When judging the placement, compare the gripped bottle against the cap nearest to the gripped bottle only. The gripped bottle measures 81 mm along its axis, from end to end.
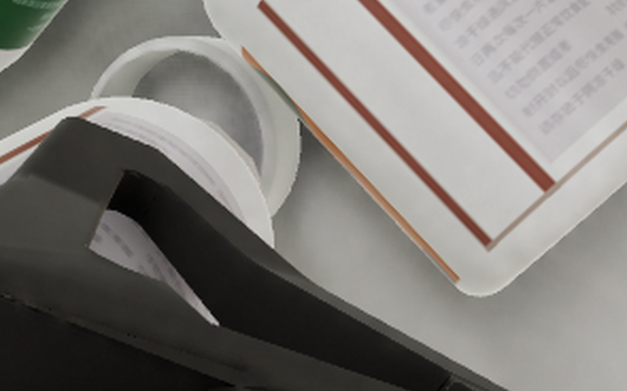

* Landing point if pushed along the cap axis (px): [197, 199]
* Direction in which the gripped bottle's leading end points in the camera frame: [0.34, -0.34, 0.88]

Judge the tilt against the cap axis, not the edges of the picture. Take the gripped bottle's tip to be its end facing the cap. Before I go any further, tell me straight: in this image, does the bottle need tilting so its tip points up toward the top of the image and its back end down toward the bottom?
No
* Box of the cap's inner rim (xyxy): [87, 48, 261, 244]

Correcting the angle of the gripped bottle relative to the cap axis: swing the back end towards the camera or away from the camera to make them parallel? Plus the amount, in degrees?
Away, 6°
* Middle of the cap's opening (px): [171, 148]

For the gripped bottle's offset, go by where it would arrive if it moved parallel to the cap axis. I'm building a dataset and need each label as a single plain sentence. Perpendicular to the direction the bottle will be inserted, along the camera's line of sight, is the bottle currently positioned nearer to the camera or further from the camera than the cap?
It is positioned nearer to the camera.

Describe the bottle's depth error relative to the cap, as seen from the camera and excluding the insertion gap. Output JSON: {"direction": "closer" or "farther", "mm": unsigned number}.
{"direction": "closer", "mm": 2.7}
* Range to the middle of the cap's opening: 21.3 cm
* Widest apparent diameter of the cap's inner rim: 198 px
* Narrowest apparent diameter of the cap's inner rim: 172 px
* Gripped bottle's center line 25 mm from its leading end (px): [121, 252]
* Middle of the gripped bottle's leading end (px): [174, 206]
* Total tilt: 11°
